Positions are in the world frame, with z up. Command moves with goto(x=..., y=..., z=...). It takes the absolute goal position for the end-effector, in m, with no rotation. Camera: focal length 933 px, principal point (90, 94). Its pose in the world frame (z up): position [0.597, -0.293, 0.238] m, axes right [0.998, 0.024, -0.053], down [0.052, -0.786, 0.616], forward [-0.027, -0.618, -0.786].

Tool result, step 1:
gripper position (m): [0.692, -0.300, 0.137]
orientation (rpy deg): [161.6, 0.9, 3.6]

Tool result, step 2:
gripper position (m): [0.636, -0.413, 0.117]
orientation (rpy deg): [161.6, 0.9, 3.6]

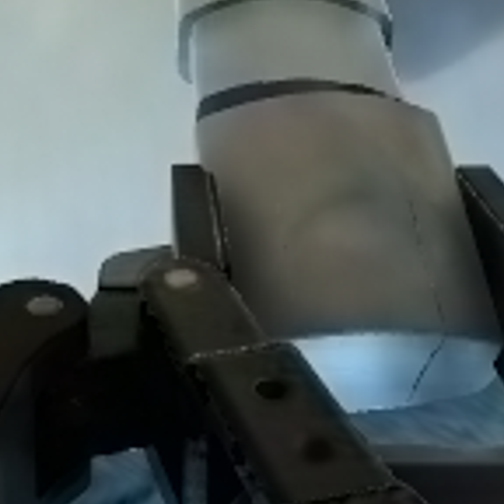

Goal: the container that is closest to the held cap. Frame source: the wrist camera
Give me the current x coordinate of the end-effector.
0.636 m

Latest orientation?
[161.6, 0.9, 3.6]

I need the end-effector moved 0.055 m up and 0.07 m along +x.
goto(x=0.706, y=-0.413, z=0.172)

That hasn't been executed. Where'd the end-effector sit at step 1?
[0.692, -0.300, 0.137]

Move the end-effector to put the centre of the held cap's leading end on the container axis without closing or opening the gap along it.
goto(x=0.634, y=-0.413, z=0.117)
